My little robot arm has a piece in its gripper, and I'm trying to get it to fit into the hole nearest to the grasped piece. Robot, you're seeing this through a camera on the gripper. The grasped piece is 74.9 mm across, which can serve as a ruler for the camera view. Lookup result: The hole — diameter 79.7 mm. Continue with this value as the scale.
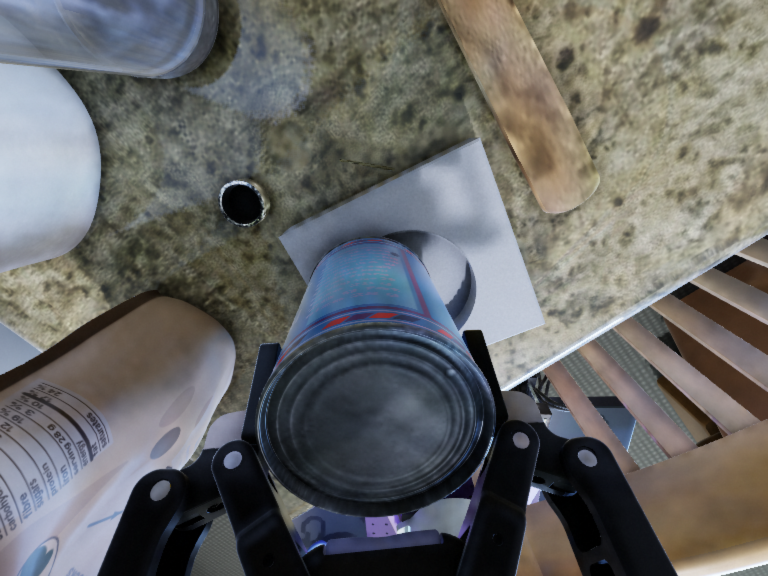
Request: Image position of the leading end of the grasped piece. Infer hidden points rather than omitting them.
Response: (370, 296)
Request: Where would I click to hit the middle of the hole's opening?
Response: (410, 294)
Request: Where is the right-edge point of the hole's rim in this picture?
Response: (475, 297)
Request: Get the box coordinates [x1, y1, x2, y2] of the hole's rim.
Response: [345, 230, 475, 350]
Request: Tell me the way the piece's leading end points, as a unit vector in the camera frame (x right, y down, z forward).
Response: [-0.05, -0.36, 0.93]
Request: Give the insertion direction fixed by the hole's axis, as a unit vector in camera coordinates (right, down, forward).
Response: [0.03, -0.38, 0.92]
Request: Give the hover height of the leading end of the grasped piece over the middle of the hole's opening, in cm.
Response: 0.35
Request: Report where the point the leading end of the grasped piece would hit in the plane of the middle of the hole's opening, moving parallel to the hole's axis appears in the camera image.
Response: (371, 294)
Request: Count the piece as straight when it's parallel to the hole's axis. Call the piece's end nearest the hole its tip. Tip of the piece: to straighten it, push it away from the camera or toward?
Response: Toward
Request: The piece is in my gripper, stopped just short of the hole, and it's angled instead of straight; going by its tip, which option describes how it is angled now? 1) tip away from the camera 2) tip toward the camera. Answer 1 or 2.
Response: 1
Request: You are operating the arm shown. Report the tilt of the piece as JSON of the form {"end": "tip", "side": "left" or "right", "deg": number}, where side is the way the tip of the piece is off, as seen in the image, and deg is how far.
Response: {"end": "tip", "side": "left", "deg": 5}
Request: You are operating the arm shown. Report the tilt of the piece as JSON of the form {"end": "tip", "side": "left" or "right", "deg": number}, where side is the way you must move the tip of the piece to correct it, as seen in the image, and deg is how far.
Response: {"end": "tip", "side": "right", "deg": 5}
